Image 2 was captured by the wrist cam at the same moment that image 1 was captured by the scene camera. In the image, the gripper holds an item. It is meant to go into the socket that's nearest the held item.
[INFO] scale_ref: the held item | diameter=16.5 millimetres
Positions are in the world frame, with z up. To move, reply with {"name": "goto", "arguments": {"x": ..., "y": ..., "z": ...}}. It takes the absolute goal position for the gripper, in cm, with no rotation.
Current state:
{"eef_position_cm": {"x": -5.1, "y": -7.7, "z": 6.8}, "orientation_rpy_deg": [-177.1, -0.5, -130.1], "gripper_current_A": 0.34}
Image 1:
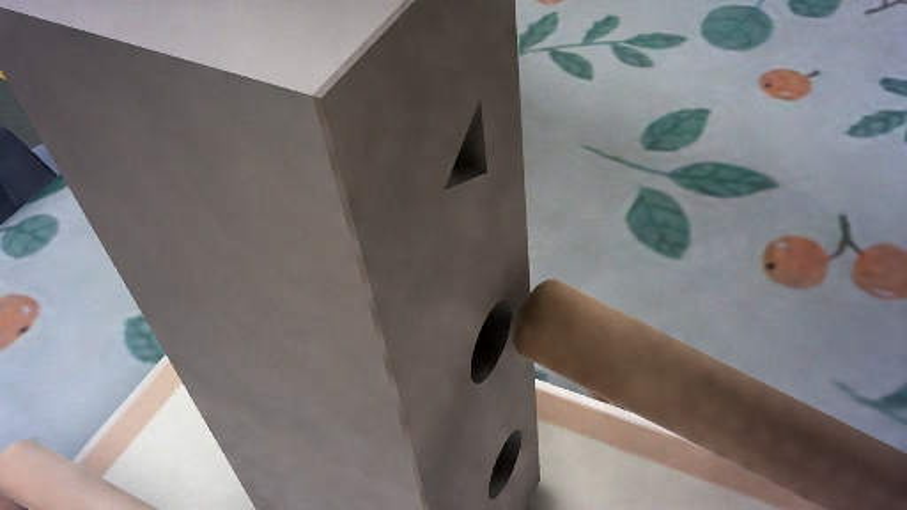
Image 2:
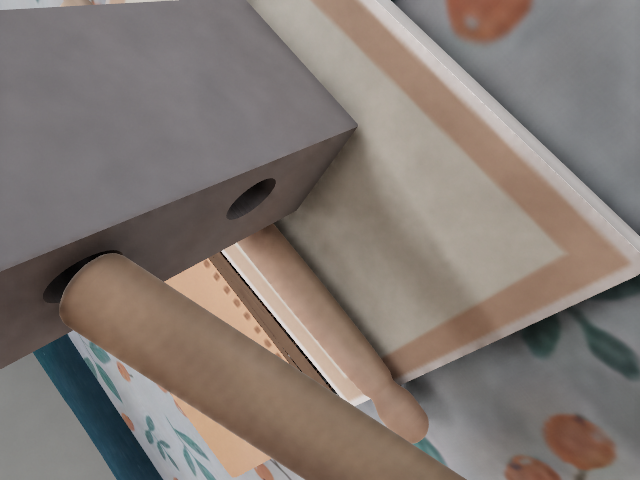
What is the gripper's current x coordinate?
-5.1 cm
